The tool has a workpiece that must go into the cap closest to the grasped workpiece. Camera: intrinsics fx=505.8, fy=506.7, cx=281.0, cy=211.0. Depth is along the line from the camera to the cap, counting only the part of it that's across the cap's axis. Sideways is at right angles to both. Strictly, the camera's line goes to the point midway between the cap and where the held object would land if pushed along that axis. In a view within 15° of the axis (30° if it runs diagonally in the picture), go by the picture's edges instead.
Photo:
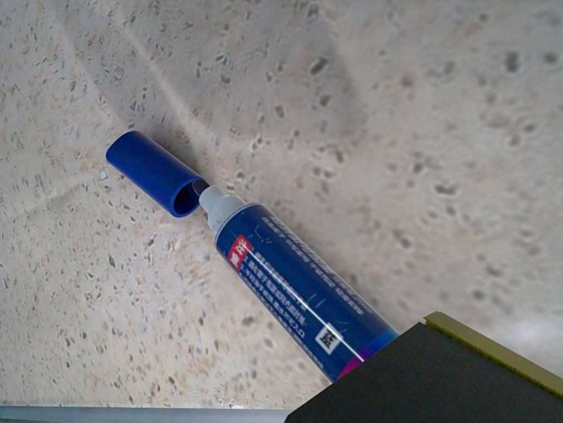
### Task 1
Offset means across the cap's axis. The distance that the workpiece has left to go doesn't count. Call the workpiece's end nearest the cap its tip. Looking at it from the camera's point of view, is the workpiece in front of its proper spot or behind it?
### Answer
front
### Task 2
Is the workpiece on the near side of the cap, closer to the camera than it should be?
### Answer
Yes
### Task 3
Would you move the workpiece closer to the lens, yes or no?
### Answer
No
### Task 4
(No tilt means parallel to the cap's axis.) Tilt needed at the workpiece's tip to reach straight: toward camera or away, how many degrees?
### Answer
Toward, 4°
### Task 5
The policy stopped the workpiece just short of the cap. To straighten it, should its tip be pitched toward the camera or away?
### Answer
Its tip should be pitched toward the camera.
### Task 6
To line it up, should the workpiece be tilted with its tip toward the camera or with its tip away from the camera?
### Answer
Tilt it 4° with its tip toward the camera.
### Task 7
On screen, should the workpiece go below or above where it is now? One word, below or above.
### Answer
below
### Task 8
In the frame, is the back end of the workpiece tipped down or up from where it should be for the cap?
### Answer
down
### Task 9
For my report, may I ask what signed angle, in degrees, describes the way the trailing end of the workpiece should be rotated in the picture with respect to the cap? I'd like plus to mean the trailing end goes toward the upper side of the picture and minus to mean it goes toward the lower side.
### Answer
+7°
